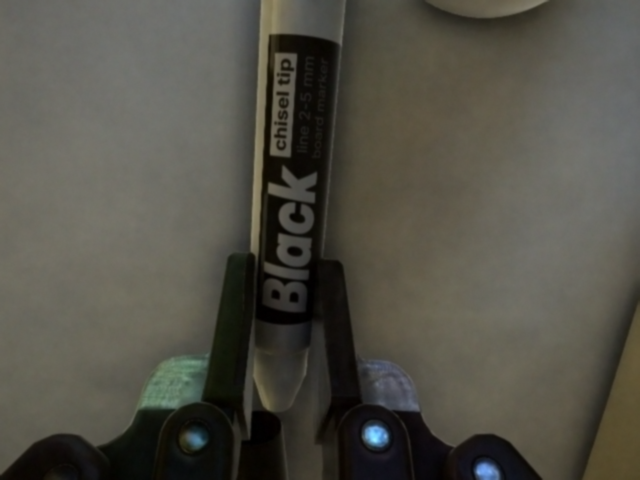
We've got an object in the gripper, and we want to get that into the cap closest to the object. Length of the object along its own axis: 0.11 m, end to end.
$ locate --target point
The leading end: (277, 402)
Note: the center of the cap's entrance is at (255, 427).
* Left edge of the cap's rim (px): (228, 429)
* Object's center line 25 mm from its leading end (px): (282, 319)
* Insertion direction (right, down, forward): [0.00, 0.97, 0.24]
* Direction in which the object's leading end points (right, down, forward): [-0.08, 0.96, 0.26]
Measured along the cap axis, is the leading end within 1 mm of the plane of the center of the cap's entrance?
No
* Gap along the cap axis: 0.0097 m
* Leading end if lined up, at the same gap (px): (253, 397)
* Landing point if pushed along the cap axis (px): (278, 433)
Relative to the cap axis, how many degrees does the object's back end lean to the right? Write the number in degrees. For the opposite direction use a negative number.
+5
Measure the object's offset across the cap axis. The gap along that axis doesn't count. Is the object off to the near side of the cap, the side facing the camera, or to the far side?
near
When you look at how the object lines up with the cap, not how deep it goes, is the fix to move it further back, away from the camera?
Yes
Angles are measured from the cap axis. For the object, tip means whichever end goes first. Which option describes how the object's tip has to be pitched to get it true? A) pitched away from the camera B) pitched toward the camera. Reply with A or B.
B
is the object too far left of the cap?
no
